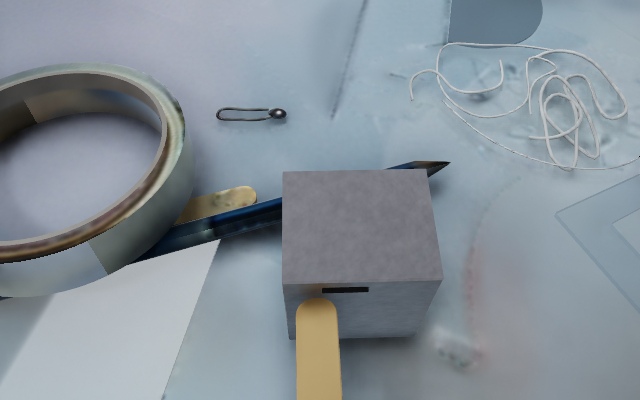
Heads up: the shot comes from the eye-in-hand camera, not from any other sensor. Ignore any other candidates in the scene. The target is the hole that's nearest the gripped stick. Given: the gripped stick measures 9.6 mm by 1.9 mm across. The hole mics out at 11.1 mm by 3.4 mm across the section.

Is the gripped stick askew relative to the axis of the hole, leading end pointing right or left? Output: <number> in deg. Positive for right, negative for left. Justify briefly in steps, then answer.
Leading end at (316, 299)
10 mm back along its center line: (317, 339)
If it were straight, that would be at (317, 341)
The difference has a component of 0.5 px right
At about 4.4 px/mm, that's 0.5 / 4.4 = 0.1 mm
Its back end leans asin(0.1 / 10) = 1° that way, so its leading end points left
=> -1
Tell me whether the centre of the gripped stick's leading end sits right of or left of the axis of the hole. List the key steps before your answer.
Leading end at (316, 299), hole at (345, 290)
Gap along the axis ≈ 0.9 mm
Pushed straight in, it lands at (315, 295)
Its miss has a component of 29.9 px left
Scale that way ≈ 4.23 px/mm
Offset = 29.9 / 4.23 = 7.1 mm
=> left
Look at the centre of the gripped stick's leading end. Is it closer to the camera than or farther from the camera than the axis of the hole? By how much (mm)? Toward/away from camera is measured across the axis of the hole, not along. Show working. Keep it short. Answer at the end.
Leading end at (316, 299), hole at (345, 290)
Gap along the axis ≈ 0.9 mm
Pushed straight in, it lands at (315, 295)
Its miss has a component of 4.7 px farther from the camera
Scale that way ≈ 1.63 px/mm
Offset = 4.7 / 1.63 = 2.9 mm
=> farther, 2.9 mm
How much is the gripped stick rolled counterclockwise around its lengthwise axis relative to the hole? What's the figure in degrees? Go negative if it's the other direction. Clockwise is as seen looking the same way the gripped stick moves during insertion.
7
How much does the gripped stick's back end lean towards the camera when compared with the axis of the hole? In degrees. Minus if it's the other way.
6
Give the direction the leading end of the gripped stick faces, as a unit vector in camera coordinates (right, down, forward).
[-0.04, -0.79, 0.62]
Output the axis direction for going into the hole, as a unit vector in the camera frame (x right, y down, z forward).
[-0.03, -0.85, 0.53]
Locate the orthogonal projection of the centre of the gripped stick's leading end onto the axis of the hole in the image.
(345, 293)
